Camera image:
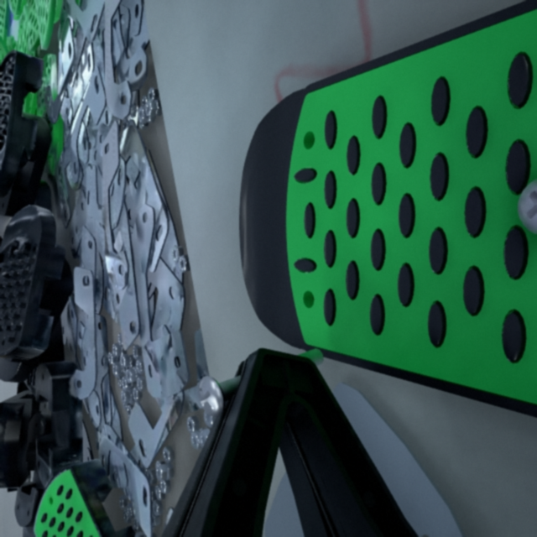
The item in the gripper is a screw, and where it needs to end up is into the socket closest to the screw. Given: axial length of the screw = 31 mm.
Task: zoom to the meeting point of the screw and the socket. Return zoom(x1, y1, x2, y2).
zoom(190, 260, 420, 490)
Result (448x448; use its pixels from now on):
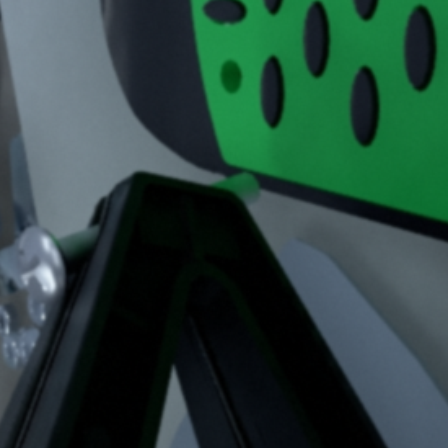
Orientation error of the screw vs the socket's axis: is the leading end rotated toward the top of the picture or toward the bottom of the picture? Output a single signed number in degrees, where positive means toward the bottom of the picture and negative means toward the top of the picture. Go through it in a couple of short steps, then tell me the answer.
Leading end at (248, 188)
30 mm back along its center line: (37, 267)
If it were straight, that would be at (17, 225)
The difference has a component of 42.1 px toward the bottom of the picture
At about 10.23 px/mm, that's 42.1 / 10.23 = 4.1 mm
Its back end leans asin(4.1 / 30) = 8° that way, so its leading end points toward the top of the picture
=> -8
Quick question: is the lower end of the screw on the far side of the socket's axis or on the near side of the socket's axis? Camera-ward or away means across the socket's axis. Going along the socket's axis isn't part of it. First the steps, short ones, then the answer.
Leading end at (248, 188), socket at (231, 76)
Gap along the axis ≈ 4.5 mm
Pushed straight in, it lands at (277, 183)
Its miss has a component of 32.1 px to the near side
Scale that way ≈ 5.15 px/mm
Offset = 32.1 / 5.15 = 6.2 mm
=> Near side
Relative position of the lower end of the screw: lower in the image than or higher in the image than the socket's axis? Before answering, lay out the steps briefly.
Leading end at (248, 188), socket at (231, 76)
Gap along the axis ≈ 4.5 mm
Pushed straight in, it lands at (277, 183)
Its miss has a component of 111.7 px toward the bottom of the picture
Scale that way ≈ 8.21 px/mm
Offset = 111.7 / 8.21 = 13.6 mm
=> Lower
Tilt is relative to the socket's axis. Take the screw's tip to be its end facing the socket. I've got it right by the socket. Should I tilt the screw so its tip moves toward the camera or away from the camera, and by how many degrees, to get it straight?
Tip toward the camera, 5°
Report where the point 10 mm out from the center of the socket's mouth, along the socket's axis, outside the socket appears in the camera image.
(166, 81)
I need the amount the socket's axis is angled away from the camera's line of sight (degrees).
52°
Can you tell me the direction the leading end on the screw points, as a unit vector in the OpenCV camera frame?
[0.75, -0.15, 0.64]
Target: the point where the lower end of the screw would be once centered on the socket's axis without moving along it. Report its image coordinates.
(202, 78)
